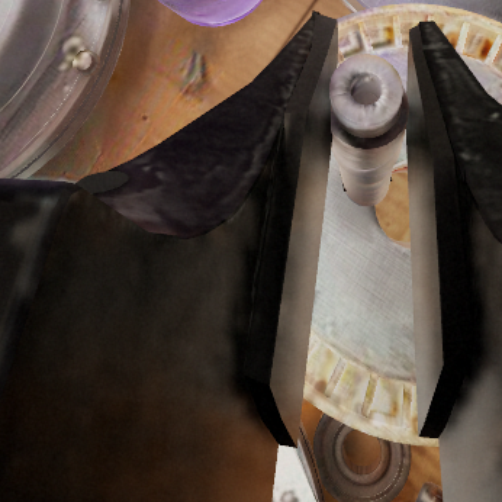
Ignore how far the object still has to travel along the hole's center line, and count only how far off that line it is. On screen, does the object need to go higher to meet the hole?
No
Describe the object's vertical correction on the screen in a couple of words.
Move it down
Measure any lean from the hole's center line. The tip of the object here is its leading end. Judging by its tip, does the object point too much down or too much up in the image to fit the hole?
down
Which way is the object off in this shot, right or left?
It's off to the left.
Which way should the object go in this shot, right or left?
It should go right.
